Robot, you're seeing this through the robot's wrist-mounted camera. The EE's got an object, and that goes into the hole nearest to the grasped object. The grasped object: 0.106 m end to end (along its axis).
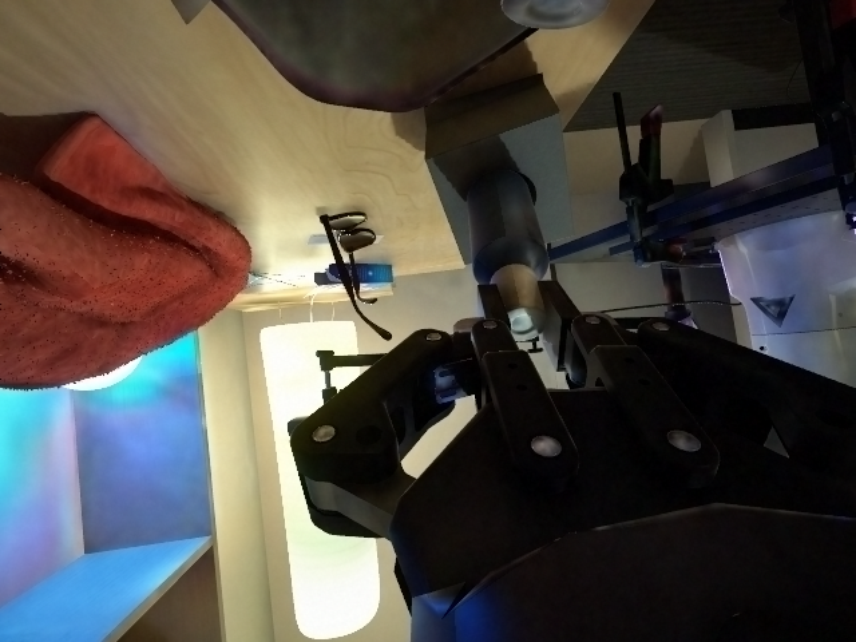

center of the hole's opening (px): (503, 201)
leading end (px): (497, 196)
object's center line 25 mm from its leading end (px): (502, 219)
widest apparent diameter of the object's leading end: 61 px
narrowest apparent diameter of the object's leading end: 52 px
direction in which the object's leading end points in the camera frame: [0.01, -0.71, 0.70]
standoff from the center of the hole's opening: 3.0 mm
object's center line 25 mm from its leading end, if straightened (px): (501, 220)
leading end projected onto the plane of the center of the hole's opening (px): (496, 194)

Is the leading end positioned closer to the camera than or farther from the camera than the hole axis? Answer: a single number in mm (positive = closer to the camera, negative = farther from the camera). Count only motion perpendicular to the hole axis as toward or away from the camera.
5.8

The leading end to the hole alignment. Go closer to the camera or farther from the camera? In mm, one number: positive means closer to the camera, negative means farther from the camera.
-5.8

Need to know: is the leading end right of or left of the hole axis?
left

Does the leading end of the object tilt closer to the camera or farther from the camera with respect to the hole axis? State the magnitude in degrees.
1° farther

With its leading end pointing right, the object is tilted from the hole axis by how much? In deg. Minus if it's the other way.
-1
